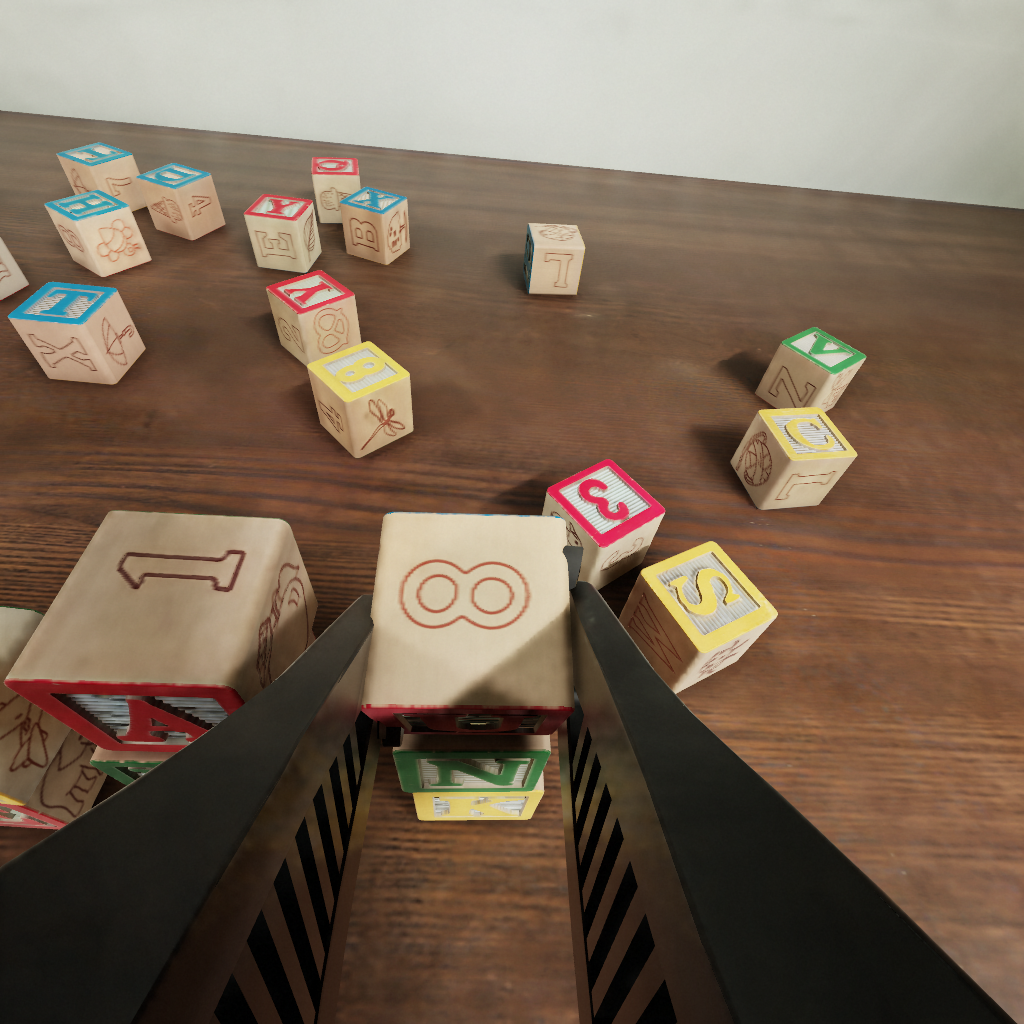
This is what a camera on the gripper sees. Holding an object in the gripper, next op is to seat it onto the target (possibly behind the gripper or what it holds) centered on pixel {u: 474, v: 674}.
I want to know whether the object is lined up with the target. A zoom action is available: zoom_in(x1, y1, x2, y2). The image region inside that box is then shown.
zoom_in(290, 450, 650, 810)
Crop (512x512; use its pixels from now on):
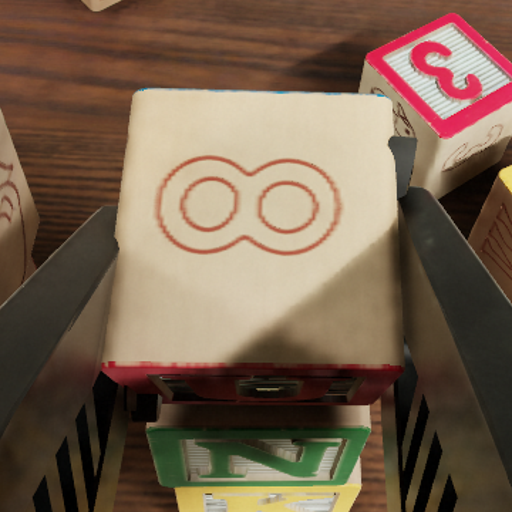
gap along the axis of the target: 6 mm
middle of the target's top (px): (262, 318)

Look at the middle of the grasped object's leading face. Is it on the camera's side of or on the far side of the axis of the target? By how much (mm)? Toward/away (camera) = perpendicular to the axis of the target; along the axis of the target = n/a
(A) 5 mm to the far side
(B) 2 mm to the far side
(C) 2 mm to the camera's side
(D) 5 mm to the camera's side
B

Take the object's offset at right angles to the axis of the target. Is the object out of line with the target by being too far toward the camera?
No
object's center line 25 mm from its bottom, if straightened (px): (268, 188)
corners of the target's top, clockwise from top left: (167, 222), (357, 226), (372, 430), (145, 431)
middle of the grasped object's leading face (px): (261, 288)

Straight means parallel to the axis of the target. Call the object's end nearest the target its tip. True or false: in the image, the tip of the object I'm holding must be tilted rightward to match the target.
False
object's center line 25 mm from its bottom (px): (258, 230)

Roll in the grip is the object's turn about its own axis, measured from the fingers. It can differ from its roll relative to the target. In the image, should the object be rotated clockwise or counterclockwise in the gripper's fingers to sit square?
counterclockwise
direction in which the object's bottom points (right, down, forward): [-0.05, 0.47, 0.88]

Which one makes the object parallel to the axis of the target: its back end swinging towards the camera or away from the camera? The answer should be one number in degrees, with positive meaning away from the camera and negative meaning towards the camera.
+12

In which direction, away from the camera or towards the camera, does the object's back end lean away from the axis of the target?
towards
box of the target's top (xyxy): [145, 222, 372, 431]
